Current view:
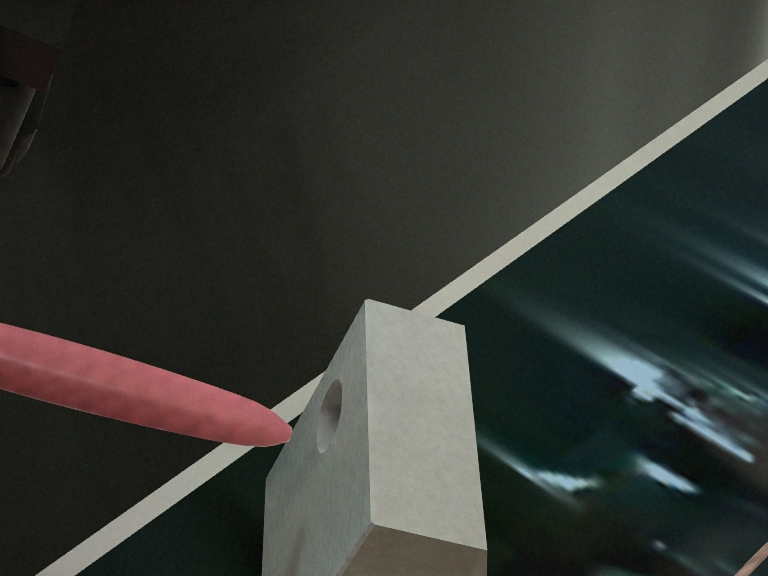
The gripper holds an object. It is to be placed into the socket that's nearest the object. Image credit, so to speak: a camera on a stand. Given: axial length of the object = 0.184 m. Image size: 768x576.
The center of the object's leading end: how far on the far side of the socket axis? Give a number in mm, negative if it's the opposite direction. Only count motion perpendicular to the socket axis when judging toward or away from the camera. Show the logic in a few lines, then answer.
Leading end at [289, 434], socket at [329, 415]
Gap along the axis ≈ 7.4 mm
Pushed straight in, it lands at [327, 443]
Its miss has a component of 4.5 px toward the camera
Scale that way ≈ 1.43 px/mm
Offset = 4.5 / 1.43 = 3.1 mm
=> -3.1
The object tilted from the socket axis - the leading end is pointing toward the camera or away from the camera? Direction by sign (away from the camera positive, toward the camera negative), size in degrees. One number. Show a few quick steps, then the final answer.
If it were straight, the object would be seen about 76° from end-on
It's seen about 75° from end-on
Its rear end leans 76 - 75 = 1° toward the camera, so its leading end points away from the camera
=> +1
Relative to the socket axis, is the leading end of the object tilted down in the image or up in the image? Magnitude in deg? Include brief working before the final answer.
Leading end at [289, 434]
50 mm back along its center line: [22, 362]
If it were straight, that would be at [20, 368]
The difference has a component of 6.1 px up in the image
At about 5.76 px/mm, that's 6.1 / 5.76 = 1.1 mm
Its rear end leans asin(1.1 / 50) = 1° that way, so its leading end points down in the image
=> down, 1 degree
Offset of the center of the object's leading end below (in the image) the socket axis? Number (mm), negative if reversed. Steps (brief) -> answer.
Leading end at [289, 434], socket at [329, 415]
Gap along the axis ≈ 7.4 mm
Pushed straight in, it lands at [327, 443]
Its miss has a component of 27.5 px down in the image
Scale that way ≈ 5.35 px/mm
Offset = 27.5 / 5.35 = 5.1 mm
=> +5.1
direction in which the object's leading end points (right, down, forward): [0.92, 0.28, 0.29]
